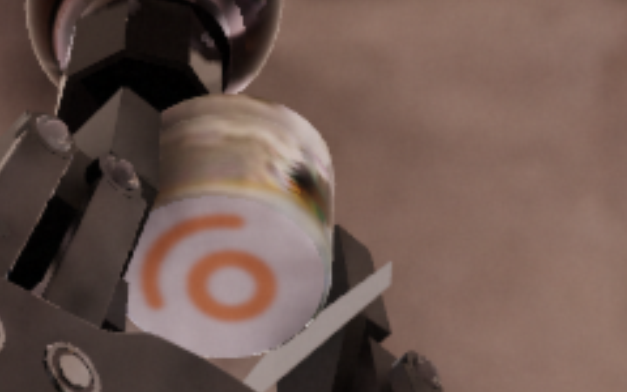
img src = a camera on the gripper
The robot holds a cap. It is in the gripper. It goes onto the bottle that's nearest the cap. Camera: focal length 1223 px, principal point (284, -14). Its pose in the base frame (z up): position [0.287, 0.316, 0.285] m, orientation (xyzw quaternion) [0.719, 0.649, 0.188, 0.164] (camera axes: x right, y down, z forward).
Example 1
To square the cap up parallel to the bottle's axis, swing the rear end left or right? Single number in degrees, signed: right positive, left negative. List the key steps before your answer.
Leading end at (227, 183)
20 mm back along its center line: (220, 273)
If it were straight, that would be at (229, 275)
The difference has a component of 9.2 px left
At about 7.5 px/mm, that's 9.2 / 7.5 = 1.2 mm
Its rear end leans asin(1.2 / 20) = 3° that way, so its leading end points right
Answer: 3
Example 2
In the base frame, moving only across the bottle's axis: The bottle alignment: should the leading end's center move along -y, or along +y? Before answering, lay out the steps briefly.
Move right ≈ -13.8 mm, along [0.15, 0.99, 0.00]
Move farther from the camera ≈ -2.1 mm, along [0.99, -0.15, 0.00]
y: -13.8 × 0.99 + -2.1 × -0.15 = -13.3 mm
Answer: -y
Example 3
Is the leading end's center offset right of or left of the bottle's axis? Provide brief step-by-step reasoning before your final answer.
Leading end at (227, 183), bottle at (137, 120)
Gap along the axis ≈ 12.5 mm
Pushed straight on, it lands at (226, 133)
Its miss has a component of 89.1 px right
Scale that way ≈ 6.43 px/mm
Offset = 89.1 / 6.43 = 13.9 mm
Answer: right
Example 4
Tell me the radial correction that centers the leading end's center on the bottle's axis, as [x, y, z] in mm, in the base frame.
[-4.1, -13.4, 0.0]
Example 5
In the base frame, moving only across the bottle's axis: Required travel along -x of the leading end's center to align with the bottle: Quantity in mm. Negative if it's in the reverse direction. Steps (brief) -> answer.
Move right ≈ -13.8 mm, along [0.15, 0.99, 0.00]
Move farther from the camera ≈ -2.1 mm, along [0.99, -0.15, 0.00]
x: -13.8 × 0.15 + -2.1 × 0.99 = -4.1 mm
Answer: 4.1
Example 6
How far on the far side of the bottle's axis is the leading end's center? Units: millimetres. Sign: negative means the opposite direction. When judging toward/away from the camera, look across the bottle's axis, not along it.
2.1
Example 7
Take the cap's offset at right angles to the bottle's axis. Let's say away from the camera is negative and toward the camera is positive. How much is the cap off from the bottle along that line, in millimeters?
-2.1 mm
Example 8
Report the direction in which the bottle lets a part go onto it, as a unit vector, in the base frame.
[0.00, 0.00, -1.00]
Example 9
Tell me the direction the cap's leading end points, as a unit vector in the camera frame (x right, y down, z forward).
[0.00, -0.46, 0.89]
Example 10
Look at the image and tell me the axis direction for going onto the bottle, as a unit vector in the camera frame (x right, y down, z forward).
[-0.06, -0.48, 0.88]
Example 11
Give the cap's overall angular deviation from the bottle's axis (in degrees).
4
